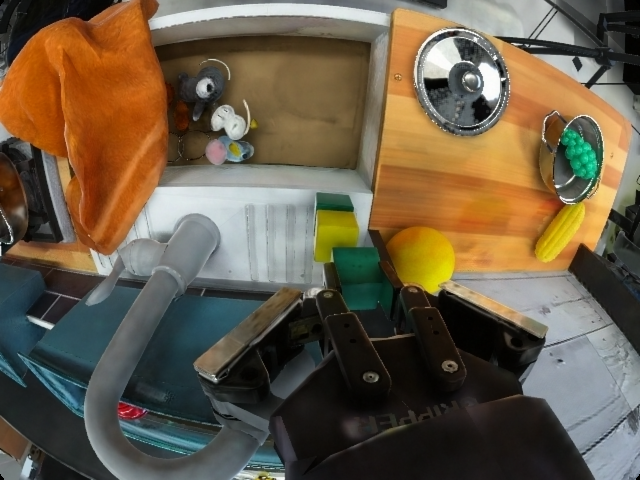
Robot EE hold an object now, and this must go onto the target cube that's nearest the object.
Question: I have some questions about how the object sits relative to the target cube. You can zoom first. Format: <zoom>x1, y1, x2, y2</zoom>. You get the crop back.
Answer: <zoom>290, 190, 400, 300</zoom>
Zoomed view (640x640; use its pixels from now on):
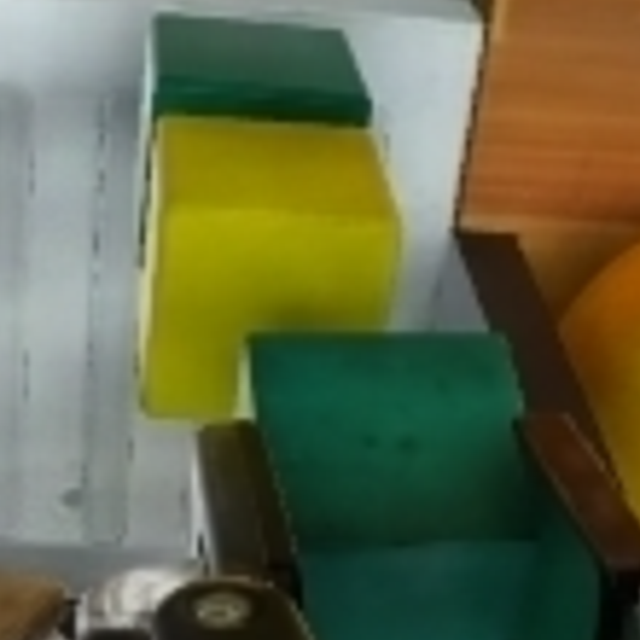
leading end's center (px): (358, 418)
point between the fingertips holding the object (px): (382, 486)
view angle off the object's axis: 50 deg
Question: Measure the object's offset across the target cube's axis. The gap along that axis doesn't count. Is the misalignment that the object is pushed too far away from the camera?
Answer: Yes
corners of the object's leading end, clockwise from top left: (244, 330), (504, 330), (457, 495), (223, 498)
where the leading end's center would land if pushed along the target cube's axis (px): (346, 362)
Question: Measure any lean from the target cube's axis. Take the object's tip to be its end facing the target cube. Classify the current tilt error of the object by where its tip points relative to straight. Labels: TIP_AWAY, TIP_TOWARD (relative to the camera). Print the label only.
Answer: TIP_TOWARD
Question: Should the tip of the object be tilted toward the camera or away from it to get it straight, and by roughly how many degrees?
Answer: Away from the camera, 14°
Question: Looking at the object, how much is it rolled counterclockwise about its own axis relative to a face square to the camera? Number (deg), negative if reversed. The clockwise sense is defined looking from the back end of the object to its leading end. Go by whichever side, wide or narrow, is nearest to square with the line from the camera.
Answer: -14
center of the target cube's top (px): (269, 328)
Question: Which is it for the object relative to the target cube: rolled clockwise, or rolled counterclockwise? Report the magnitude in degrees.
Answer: counterclockwise, 2 deg
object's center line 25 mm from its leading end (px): (388, 594)
